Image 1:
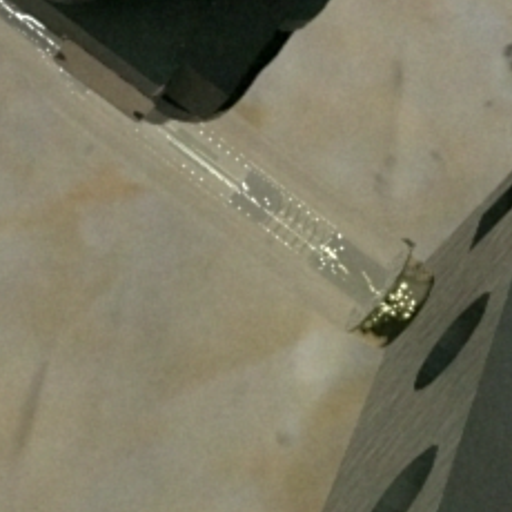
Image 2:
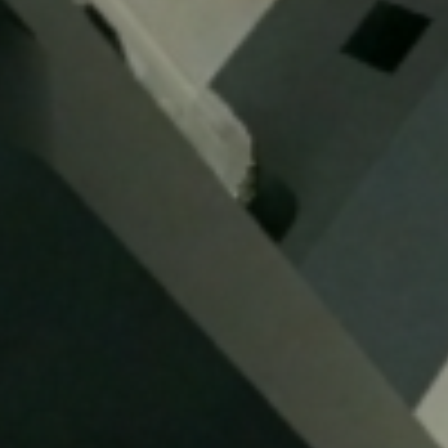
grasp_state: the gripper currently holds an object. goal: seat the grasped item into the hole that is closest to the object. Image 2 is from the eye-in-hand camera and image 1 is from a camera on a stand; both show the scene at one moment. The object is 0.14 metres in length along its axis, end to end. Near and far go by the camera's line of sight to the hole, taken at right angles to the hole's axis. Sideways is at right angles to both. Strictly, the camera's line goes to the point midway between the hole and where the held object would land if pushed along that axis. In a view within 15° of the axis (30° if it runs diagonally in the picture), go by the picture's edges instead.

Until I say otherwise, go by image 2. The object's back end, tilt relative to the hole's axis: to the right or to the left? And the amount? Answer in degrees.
0 degrees
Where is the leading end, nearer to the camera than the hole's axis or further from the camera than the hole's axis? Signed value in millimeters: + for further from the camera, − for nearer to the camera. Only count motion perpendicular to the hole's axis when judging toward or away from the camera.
1.6
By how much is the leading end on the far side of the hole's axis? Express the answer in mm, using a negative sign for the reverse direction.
1.6
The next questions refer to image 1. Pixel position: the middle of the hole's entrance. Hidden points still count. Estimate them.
(452, 340)
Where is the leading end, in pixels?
(411, 316)
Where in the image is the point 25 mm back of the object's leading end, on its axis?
(260, 201)
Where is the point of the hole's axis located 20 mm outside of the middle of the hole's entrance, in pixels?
(332, 249)
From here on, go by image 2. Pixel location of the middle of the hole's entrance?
(248, 216)
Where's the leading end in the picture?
(226, 185)
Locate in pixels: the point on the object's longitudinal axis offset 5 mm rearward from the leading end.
(210, 166)
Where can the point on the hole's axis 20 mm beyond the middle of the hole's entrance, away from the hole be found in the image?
(184, 139)
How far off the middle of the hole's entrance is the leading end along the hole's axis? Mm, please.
6.1 mm
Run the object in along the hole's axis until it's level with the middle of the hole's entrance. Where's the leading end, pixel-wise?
(245, 208)
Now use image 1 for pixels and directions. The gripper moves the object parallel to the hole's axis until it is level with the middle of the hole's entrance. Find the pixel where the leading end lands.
(447, 343)
